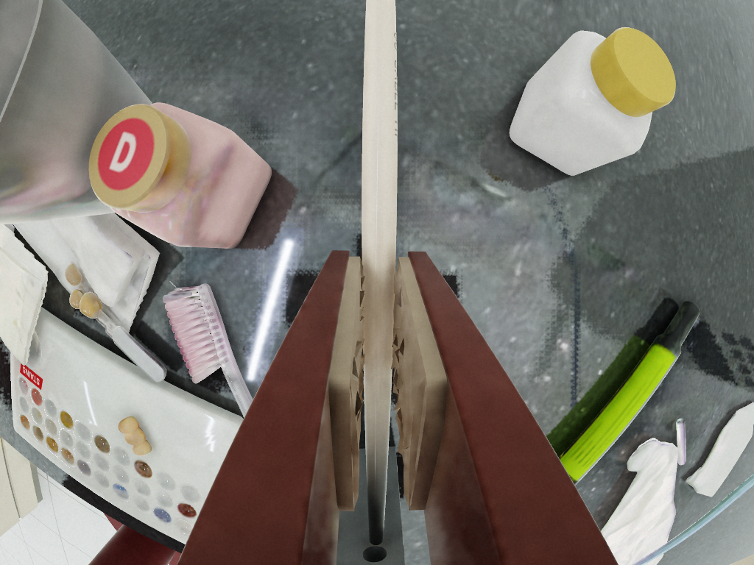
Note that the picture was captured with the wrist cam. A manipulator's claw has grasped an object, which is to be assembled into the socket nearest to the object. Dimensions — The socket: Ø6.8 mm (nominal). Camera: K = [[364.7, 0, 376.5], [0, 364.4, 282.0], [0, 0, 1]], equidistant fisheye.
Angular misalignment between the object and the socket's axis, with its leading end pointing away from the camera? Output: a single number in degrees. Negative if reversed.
9

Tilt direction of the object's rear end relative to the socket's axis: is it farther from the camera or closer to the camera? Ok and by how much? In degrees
closer, 9°

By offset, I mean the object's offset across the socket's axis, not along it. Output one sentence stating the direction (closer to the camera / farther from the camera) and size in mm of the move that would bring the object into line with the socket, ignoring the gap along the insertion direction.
Move it 4.6 mm closer to the camera.

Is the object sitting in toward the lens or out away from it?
out

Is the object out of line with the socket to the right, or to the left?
right

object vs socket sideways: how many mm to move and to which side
0.8 mm, left

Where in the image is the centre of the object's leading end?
[376, 542]

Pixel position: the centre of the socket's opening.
[374, 554]

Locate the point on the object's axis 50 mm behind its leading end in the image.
[377, 407]

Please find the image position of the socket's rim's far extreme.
[373, 546]

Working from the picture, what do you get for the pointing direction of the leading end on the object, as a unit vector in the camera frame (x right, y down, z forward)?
[-0.01, 0.97, 0.23]

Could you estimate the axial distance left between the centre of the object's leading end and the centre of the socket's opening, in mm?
0.3 mm

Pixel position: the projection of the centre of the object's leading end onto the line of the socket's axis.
[374, 553]

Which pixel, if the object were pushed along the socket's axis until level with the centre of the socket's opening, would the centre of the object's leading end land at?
[376, 543]
